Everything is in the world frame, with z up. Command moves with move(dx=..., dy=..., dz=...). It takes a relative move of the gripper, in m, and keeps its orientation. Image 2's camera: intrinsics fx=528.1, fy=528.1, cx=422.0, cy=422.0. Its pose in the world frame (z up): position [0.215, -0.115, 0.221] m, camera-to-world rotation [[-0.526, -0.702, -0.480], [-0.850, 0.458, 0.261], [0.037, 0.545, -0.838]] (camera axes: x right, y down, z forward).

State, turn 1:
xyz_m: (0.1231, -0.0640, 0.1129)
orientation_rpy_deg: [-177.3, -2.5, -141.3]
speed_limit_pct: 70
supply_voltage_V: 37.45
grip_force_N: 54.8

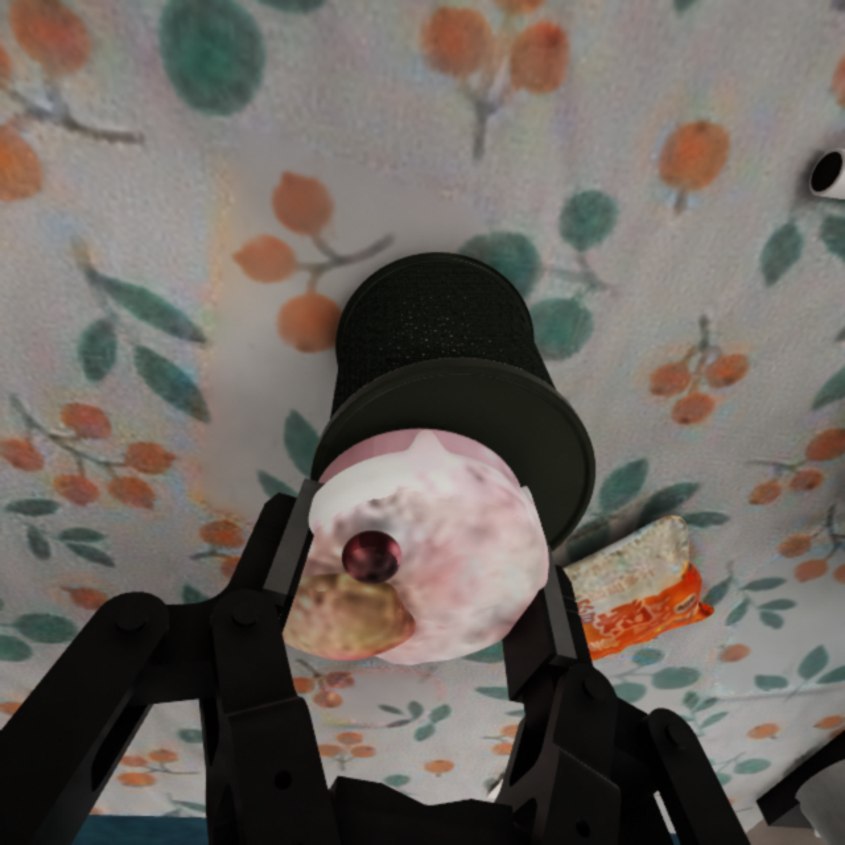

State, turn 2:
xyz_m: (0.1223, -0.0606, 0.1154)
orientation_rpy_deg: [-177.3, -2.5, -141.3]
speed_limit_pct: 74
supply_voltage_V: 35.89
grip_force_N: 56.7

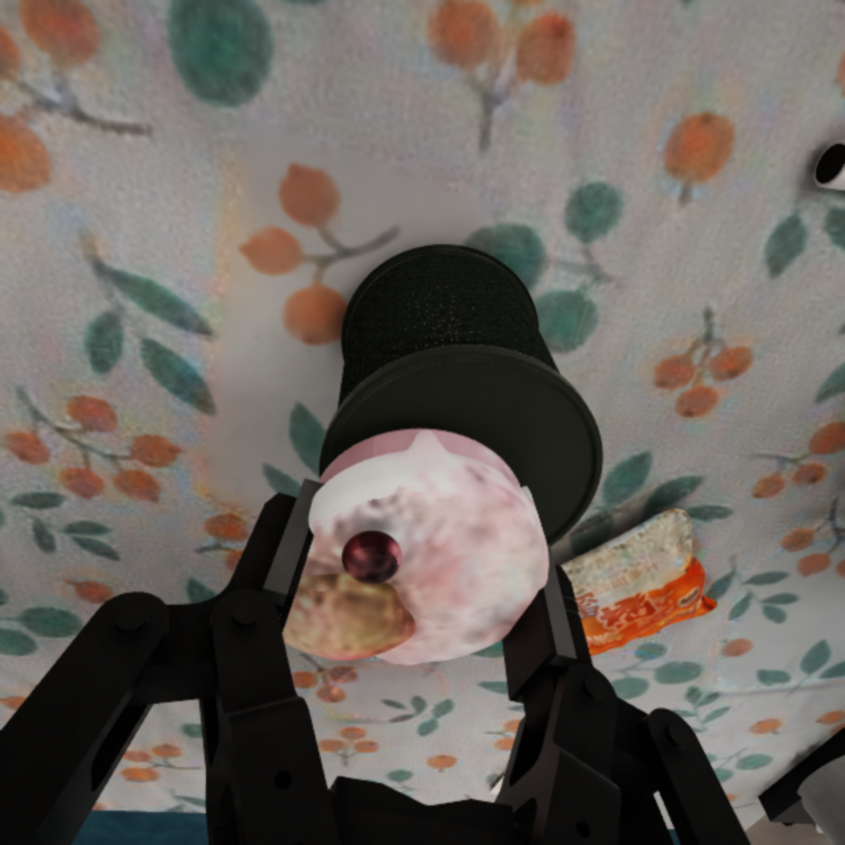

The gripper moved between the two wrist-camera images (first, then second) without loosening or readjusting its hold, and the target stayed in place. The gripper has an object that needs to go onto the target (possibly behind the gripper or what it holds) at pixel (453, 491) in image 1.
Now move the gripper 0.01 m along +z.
move(dx=0.0000, dy=0.0000, dz=0.0100)
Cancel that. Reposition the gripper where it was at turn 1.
move(dx=0.0008, dy=-0.0034, dz=-0.0025)
